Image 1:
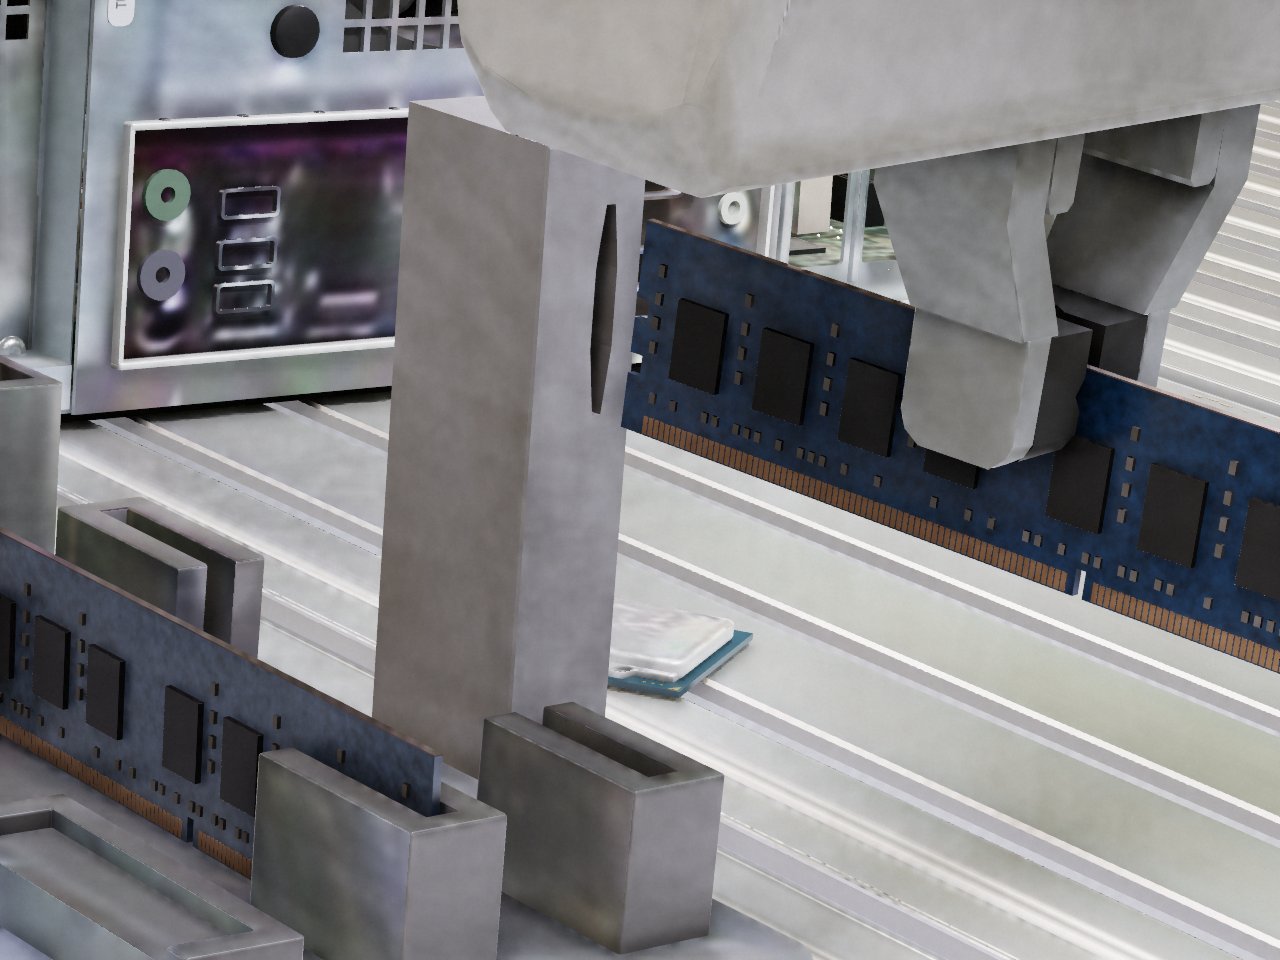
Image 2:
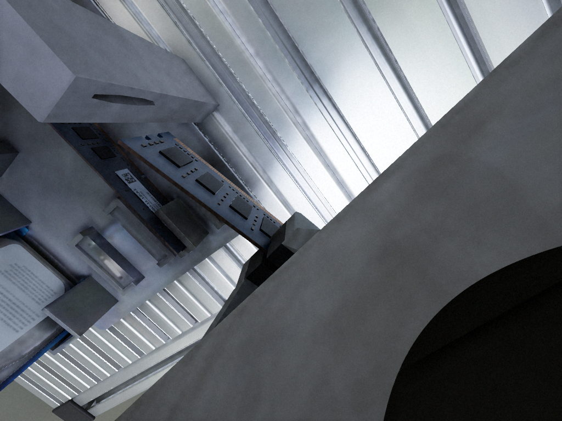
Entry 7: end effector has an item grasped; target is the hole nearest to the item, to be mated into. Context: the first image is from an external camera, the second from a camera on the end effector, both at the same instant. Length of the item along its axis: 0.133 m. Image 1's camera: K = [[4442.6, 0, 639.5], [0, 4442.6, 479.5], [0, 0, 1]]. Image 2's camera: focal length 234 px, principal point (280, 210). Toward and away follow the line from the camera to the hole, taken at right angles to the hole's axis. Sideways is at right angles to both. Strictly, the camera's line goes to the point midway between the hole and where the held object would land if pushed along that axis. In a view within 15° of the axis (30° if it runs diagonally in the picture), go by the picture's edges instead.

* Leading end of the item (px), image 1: (636, 323)
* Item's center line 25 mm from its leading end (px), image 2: (204, 181)
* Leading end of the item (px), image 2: (147, 136)
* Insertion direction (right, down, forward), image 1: [-0.62, -0.25, 0.74]
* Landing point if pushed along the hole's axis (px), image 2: (121, 107)
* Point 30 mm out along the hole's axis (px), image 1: (739, 359)
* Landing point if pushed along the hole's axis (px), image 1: (583, 303)
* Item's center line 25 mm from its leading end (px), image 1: (775, 372)
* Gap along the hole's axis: 12.1 mm
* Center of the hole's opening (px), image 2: (130, 100)
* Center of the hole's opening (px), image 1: (603, 310)

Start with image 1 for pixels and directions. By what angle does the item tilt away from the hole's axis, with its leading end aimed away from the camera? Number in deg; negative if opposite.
-11.5
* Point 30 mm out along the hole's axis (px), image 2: (190, 169)

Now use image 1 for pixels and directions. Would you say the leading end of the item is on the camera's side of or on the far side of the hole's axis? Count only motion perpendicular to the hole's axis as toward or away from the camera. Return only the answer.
Camera's side

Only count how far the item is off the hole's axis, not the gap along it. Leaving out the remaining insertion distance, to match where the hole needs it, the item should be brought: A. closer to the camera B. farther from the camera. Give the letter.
B
